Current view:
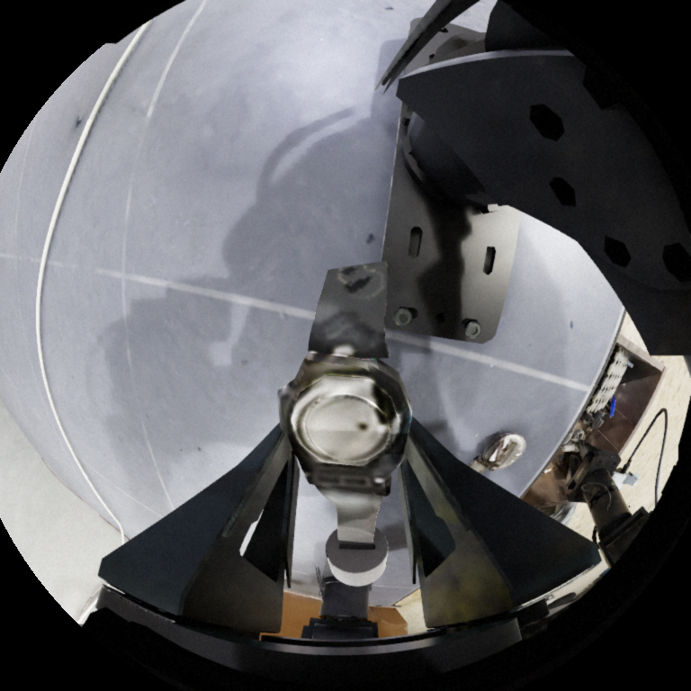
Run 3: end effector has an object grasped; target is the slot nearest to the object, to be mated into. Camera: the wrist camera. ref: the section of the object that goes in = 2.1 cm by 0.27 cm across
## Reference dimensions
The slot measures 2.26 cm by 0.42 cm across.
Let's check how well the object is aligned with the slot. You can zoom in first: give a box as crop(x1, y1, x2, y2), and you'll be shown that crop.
crop(290, 450, 410, 570)
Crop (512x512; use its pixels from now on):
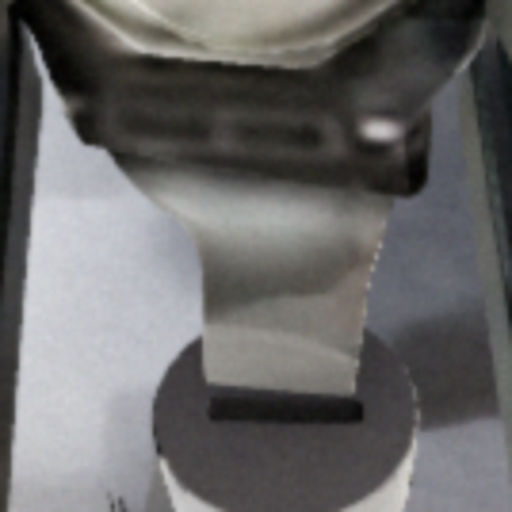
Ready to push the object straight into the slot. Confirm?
Not yet. Roll the object 4° anticlockwise, as seen from its rear end. Move the object 1 mm toward the viewer. Then guide it straight in.
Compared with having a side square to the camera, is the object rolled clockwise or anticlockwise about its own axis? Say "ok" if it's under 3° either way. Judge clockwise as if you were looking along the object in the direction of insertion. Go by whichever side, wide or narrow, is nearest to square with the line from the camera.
clockwise
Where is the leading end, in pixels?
(280, 386)
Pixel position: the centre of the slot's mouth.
(284, 410)
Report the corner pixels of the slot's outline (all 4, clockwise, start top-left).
(207, 396), (363, 398), (363, 422), (205, 420)
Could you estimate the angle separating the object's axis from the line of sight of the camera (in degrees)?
27°
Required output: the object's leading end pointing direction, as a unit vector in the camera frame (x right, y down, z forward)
[0.05, 0.93, 0.35]
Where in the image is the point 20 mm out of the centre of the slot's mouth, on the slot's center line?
(280, 348)
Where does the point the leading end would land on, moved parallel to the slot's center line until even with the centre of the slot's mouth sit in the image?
(281, 407)
